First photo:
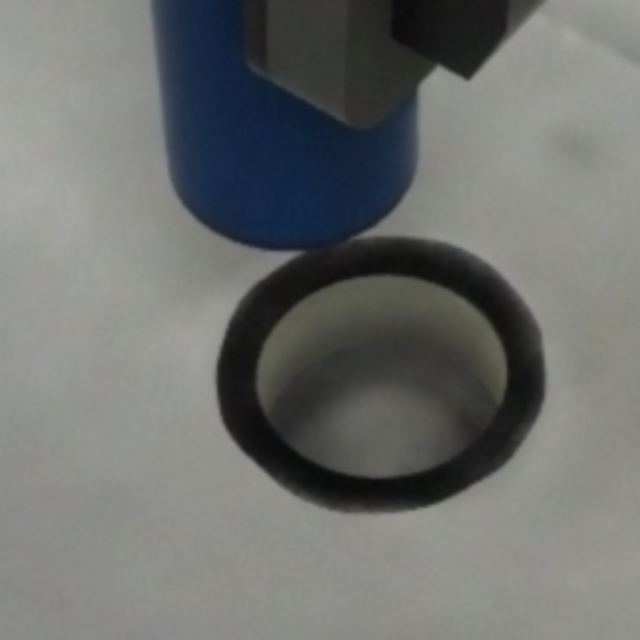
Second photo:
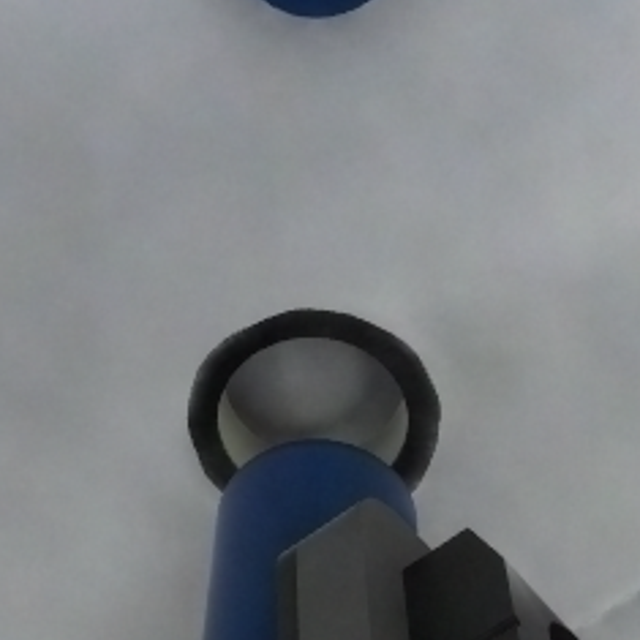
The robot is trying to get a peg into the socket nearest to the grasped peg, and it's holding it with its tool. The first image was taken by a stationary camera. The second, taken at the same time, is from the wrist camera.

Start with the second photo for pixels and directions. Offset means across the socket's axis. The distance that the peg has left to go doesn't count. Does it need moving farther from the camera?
Yes.

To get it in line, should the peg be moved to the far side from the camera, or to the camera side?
To the far side from the camera, 4.9 mm.

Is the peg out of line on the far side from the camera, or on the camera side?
On the camera side, 4.9 mm.

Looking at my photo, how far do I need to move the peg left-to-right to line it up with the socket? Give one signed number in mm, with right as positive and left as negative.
-0.7 mm

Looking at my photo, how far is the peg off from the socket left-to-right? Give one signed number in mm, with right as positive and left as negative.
+0.7 mm
